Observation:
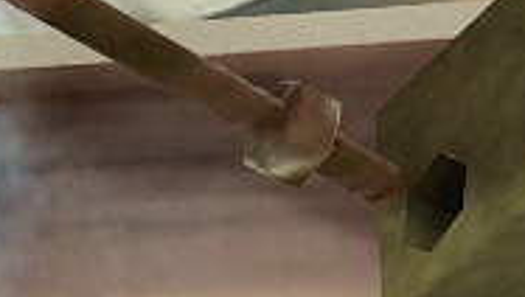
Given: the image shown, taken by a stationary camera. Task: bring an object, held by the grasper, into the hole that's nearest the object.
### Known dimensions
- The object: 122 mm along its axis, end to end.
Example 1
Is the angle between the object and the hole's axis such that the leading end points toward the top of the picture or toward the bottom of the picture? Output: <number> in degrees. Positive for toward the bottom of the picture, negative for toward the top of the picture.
5
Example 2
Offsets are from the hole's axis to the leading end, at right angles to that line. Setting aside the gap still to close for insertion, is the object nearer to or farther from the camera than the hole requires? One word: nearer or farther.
farther
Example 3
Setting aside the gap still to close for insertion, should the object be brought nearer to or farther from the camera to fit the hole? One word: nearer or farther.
nearer
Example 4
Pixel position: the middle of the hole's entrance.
(434, 202)
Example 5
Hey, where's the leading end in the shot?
(389, 188)
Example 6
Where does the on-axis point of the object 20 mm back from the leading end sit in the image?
(228, 97)
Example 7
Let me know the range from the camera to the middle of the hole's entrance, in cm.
19.6 cm
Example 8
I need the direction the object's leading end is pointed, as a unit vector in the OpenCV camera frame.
[0.73, 0.38, 0.57]
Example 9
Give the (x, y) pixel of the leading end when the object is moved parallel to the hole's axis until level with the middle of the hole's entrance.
(406, 195)
